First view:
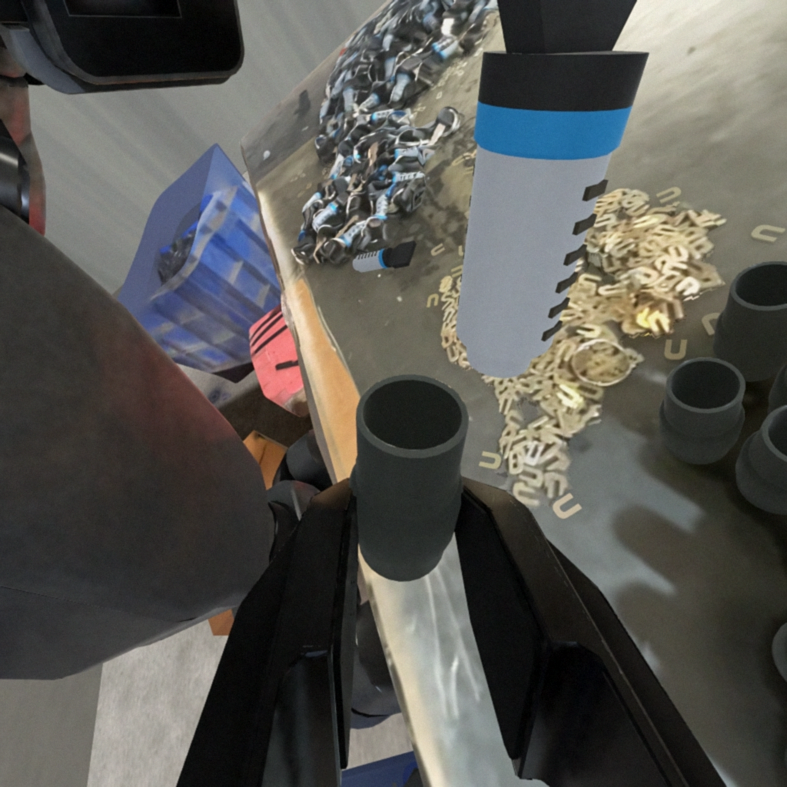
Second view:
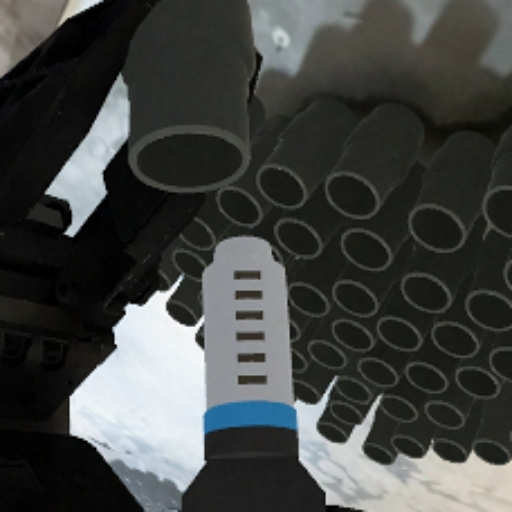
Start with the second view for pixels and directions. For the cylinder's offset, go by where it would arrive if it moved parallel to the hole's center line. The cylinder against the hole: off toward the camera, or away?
away
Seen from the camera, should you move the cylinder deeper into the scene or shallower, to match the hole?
Shallower
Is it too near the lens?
No
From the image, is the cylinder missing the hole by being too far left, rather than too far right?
No
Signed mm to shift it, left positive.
8.7 mm
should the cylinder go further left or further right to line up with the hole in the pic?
further left
